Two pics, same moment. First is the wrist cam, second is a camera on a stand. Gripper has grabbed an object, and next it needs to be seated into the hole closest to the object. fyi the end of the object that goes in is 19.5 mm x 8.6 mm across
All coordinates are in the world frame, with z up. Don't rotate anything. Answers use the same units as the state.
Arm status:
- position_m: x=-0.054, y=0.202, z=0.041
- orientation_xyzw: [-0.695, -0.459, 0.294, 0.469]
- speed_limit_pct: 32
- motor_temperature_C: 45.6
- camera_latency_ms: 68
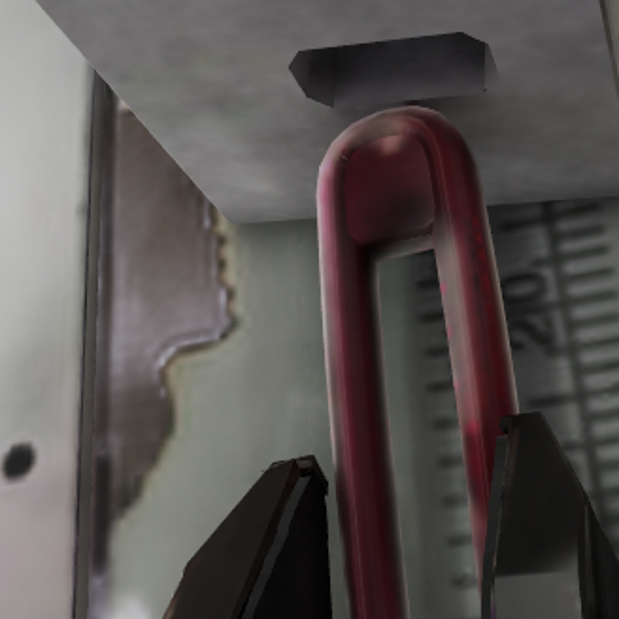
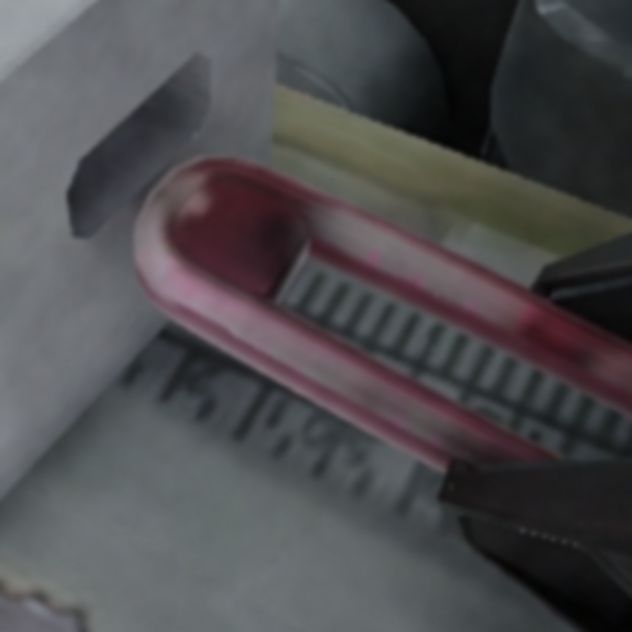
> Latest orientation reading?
[-0.695, -0.459, 0.294, 0.469]
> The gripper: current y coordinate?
0.202
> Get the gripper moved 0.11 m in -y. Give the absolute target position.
x=-0.054, y=0.092, z=0.041
